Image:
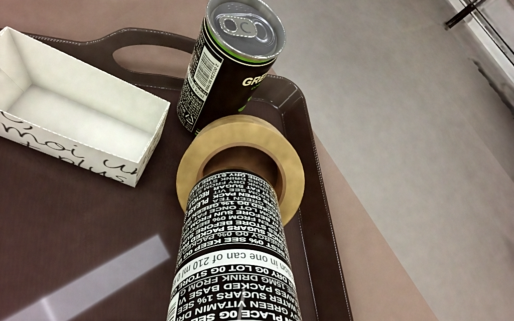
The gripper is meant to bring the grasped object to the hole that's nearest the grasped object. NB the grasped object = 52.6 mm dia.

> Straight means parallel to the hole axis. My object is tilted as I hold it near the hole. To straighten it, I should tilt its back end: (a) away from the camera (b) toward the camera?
b
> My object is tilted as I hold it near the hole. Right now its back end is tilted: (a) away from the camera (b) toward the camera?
a
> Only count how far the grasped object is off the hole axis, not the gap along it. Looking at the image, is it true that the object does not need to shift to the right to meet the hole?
No
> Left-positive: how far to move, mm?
-5.7 mm
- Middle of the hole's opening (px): (241, 186)
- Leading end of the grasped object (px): (232, 193)
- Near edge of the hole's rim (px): (240, 145)
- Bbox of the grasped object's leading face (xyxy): [197, 165, 267, 218]
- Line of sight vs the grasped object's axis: 41°
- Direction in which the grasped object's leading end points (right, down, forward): [-0.08, -0.57, 0.82]
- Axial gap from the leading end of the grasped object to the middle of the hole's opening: 10.2 mm
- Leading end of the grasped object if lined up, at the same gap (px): (241, 192)
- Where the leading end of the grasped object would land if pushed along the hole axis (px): (232, 187)
